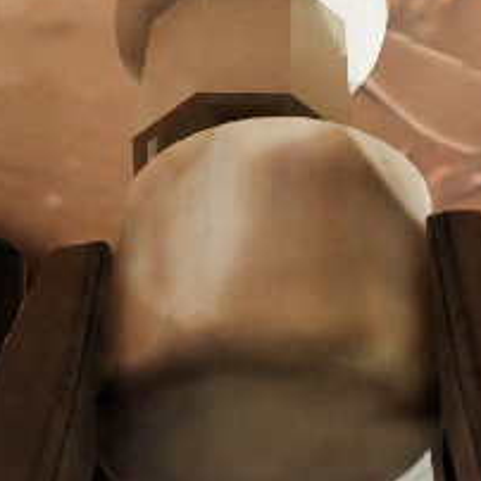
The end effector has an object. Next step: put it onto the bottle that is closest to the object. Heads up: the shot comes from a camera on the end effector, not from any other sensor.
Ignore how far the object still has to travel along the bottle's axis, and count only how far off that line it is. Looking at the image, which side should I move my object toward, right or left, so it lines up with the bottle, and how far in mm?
Left, 3.5 mm

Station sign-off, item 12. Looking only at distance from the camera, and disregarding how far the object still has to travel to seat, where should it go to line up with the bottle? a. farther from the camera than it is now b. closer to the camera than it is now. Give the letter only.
a

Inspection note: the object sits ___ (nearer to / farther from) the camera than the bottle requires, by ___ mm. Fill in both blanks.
Nearer to, 2.7 mm

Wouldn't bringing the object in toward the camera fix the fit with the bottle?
No

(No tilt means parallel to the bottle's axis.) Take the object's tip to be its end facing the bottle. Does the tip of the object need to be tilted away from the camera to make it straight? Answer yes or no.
yes
